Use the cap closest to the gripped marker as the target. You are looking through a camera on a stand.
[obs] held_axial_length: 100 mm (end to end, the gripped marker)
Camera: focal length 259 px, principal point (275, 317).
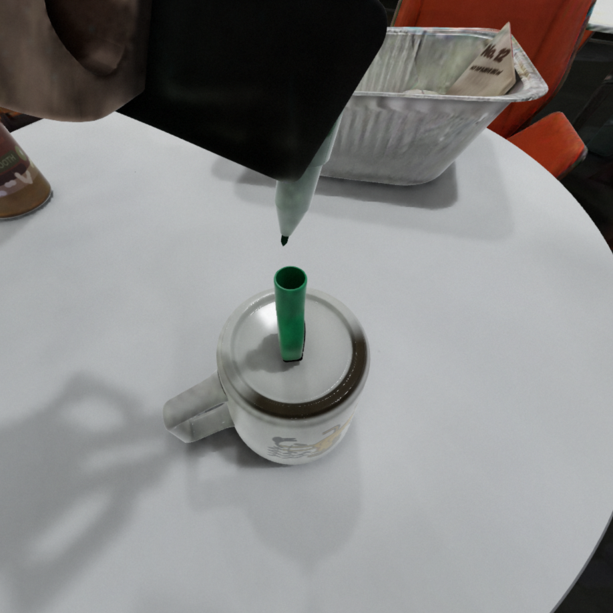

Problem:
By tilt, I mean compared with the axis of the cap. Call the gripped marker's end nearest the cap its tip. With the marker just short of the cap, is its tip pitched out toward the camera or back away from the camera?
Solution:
Back away from the camera
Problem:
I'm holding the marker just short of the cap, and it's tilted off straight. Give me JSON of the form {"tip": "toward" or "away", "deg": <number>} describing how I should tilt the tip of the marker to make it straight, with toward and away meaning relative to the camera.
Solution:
{"tip": "toward", "deg": 3}
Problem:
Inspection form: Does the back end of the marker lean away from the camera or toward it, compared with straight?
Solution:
The back end leans 3° toward the camera.
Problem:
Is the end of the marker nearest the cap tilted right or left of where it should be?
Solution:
left
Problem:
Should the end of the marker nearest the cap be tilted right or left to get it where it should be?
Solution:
right
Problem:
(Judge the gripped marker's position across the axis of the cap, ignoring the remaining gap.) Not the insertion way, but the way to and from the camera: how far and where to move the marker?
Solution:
0.8 mm farther from the camera
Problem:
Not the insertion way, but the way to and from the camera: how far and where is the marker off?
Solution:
0.8 mm too close to the camera
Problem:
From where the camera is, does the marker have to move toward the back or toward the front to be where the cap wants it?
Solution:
back
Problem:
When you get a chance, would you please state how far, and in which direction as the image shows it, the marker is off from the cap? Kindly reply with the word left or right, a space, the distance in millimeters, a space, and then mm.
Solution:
left 2.2 mm
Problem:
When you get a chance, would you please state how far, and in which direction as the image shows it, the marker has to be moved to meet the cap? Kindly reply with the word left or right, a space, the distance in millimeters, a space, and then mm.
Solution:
right 2.2 mm
